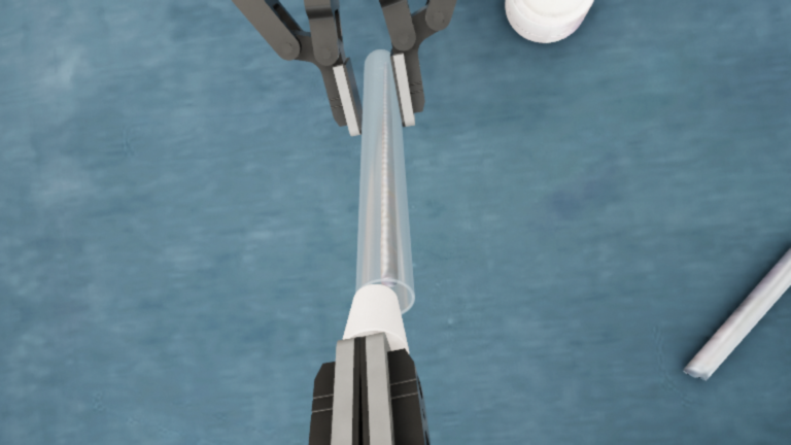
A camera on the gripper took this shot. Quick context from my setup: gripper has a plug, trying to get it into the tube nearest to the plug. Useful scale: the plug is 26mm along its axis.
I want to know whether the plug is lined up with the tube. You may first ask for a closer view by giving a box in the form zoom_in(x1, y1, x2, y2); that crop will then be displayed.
zoom_in(300, 230, 440, 370)
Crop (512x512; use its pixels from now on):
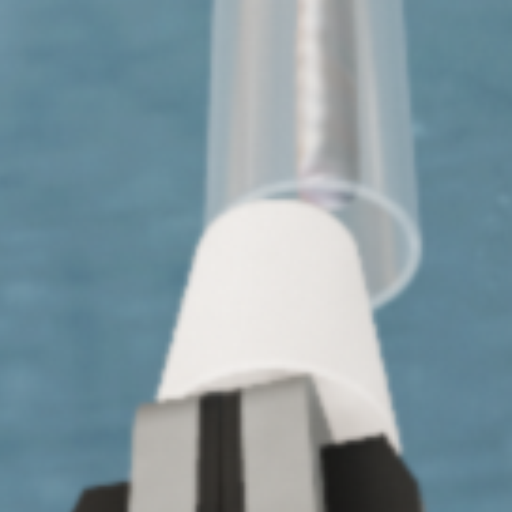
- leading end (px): (277, 259)
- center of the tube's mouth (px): (312, 256)
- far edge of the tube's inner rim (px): (313, 317)
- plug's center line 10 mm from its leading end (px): (275, 331)
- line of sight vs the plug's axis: 39 degrees
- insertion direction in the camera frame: [-0.03, -0.65, 0.76]
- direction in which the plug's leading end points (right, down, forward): [-0.02, -0.51, 0.86]
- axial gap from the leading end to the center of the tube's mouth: 4 mm
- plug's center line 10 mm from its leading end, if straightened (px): (277, 345)
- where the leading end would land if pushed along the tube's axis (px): (277, 226)
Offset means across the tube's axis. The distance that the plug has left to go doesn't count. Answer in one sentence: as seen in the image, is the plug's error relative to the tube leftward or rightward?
Its error is leftward.
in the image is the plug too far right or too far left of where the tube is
too far left
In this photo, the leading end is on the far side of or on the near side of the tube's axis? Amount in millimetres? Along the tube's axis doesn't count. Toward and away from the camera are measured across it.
near side, 4 mm
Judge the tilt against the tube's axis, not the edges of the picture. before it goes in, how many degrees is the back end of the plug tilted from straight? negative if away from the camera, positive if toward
+10°
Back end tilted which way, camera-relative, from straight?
Toward the camera.
